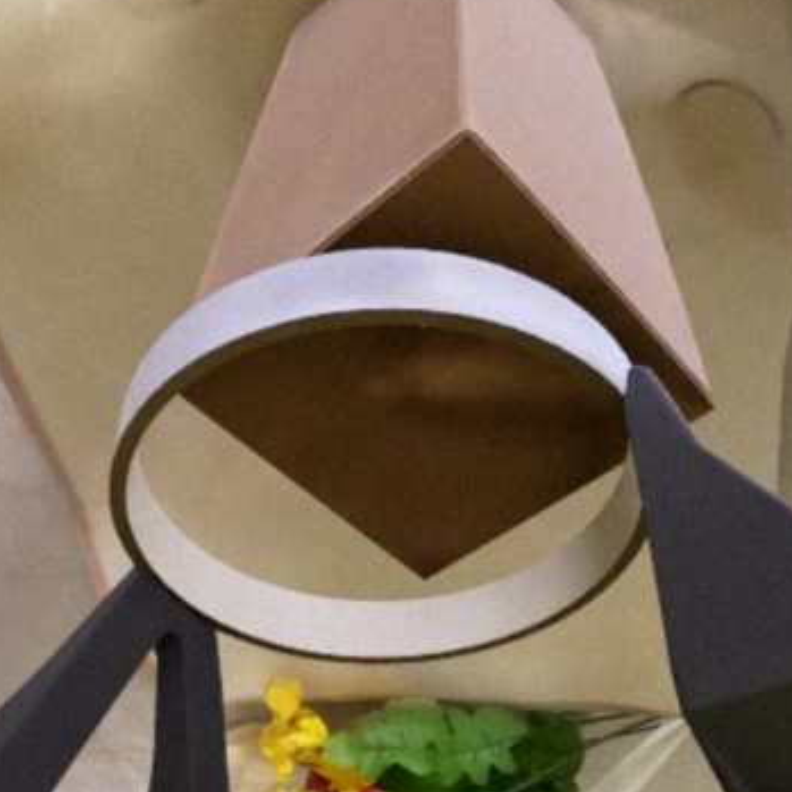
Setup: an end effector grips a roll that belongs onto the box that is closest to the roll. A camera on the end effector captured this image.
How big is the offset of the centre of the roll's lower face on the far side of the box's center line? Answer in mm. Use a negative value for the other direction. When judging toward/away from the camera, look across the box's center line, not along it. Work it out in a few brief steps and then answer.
Leading end at (384, 462), box at (443, 393)
Gap along the axis ≈ 9.1 mm
Pushed straight on, it lands at (386, 424)
Its miss has a component of 32.8 px to the far side
Scale that way ≈ 4.96 px/mm
Offset = 32.8 / 4.96 = 6.6 mm
=> 6.6
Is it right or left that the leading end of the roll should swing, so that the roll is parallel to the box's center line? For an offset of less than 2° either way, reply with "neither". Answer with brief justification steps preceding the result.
Leading end at (384, 462)
10 mm back along its center line: (385, 513)
If it were straight, that would be at (381, 508)
The difference has a component of 4.2 px right
At about 6.86 px/mm, that's 4.2 / 6.86 = 0.6 mm
Its tail end leans asin(0.6 / 10) = 3° that way, so its leading end points left
=> right
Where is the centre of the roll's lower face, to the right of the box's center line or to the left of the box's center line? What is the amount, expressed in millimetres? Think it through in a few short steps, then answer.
Leading end at (384, 462), box at (443, 393)
Gap along the axis ≈ 9.1 mm
Pushed straight on, it lands at (386, 424)
Its miss has a component of 55.4 px left
Scale that way ≈ 6.39 px/mm
Offset = 55.4 / 6.39 = 8.7 mm
=> left, 8.7 mm
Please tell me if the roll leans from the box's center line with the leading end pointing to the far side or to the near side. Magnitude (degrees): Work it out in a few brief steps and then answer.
If it were straight, the roll would be seen about 42° from end-on
It's seen about 48° from end-on
Its tail end leans 48 - 42 = 6° to the far side, so its leading end points to the near side
=> near side, 6°
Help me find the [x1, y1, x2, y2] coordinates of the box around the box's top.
[162, 131, 718, 582]
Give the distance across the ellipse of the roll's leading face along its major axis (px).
526 px
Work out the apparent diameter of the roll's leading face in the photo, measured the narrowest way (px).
358 px
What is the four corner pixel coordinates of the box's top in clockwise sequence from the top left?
(162, 385), (468, 131), (718, 408), (424, 582)
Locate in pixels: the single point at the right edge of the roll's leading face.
(641, 461)
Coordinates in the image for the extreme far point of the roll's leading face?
(382, 609)
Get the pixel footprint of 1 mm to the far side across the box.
5.1
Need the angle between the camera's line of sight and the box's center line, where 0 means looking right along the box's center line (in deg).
38°
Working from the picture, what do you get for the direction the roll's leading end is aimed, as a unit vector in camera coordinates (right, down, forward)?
[-0.04, -0.80, 0.60]
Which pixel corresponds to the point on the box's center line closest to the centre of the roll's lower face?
(442, 431)
